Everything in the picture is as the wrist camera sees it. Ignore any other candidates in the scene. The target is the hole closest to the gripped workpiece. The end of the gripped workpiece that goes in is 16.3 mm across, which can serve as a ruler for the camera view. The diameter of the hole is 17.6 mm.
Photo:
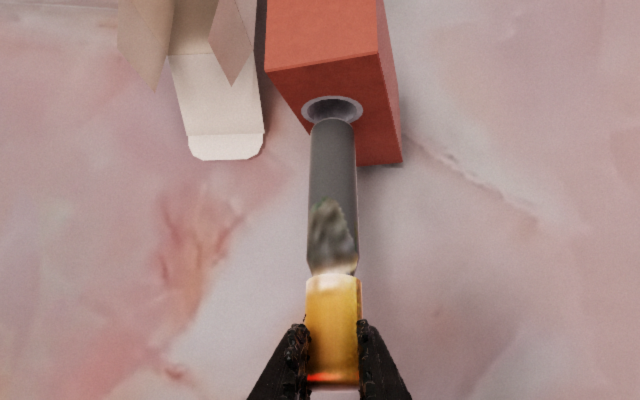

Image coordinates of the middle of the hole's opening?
(332, 111)

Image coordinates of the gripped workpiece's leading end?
(332, 132)

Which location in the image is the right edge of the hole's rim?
(357, 111)

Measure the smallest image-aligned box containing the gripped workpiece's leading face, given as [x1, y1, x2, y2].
[310, 116, 354, 146]

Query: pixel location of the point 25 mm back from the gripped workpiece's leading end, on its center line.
(332, 187)

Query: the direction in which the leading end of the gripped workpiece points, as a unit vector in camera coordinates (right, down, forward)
[0.02, -0.84, 0.54]

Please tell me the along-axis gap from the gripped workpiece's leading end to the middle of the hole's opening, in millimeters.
4

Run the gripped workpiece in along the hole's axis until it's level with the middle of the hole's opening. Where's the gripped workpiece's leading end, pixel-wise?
(332, 123)

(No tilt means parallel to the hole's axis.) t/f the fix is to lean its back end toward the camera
false

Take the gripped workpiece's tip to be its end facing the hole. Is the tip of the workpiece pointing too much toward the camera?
No

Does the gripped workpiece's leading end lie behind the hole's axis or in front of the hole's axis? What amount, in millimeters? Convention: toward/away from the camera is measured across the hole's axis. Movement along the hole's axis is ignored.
8 mm behind

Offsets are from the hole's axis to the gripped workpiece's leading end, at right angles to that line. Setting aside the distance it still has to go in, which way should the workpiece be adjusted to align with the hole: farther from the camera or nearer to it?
Nearer

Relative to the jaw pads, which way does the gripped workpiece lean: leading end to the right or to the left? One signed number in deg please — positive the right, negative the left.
0

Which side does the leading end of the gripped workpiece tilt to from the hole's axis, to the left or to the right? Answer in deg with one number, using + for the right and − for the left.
0
